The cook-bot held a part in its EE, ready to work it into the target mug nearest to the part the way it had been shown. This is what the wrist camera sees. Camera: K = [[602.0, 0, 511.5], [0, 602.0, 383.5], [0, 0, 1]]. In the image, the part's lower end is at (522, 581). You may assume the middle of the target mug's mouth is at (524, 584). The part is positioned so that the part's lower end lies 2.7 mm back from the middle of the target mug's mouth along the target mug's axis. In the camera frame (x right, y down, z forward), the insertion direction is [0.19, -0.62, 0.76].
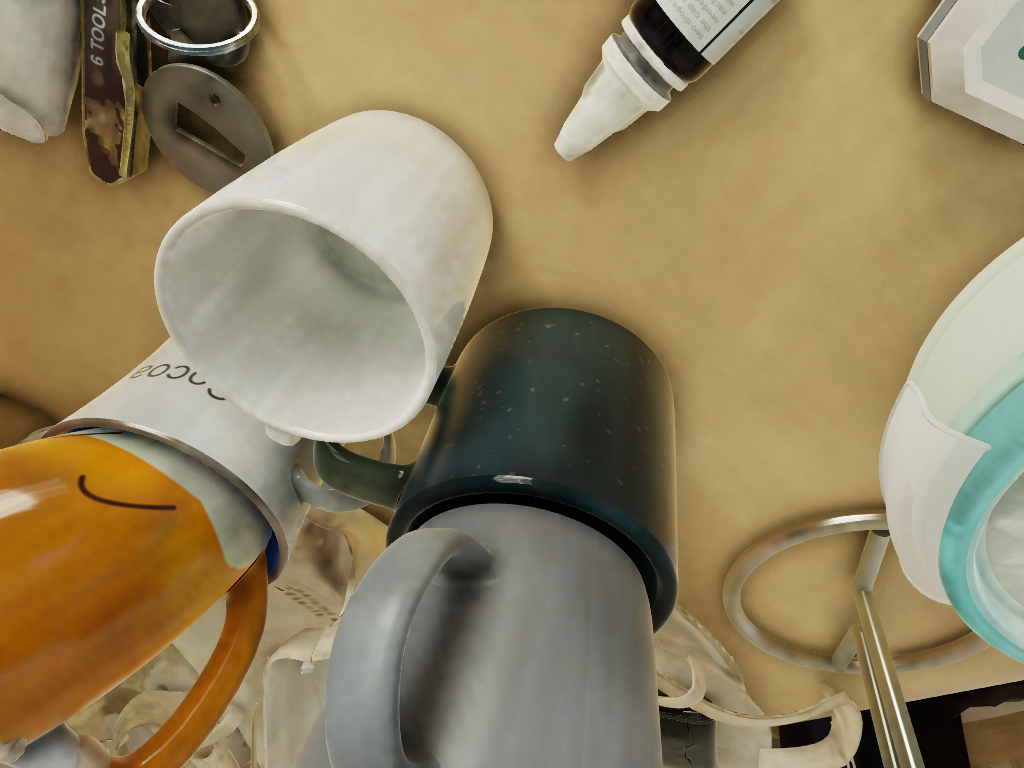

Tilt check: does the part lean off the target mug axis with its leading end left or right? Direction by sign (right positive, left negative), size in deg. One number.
0
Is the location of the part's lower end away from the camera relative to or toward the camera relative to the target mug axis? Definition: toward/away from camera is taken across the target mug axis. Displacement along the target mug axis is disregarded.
toward
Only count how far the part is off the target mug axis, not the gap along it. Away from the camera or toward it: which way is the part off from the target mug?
toward
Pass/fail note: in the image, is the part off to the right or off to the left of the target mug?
Off to the left
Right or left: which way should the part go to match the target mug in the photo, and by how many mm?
Right, 0.8 mm
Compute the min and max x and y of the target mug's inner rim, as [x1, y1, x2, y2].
[397, 494, 661, 654]
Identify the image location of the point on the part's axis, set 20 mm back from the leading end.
(510, 642)
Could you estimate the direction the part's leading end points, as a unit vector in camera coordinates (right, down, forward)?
[0.19, -0.62, 0.76]
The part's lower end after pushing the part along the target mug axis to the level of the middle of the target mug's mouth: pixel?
(524, 574)
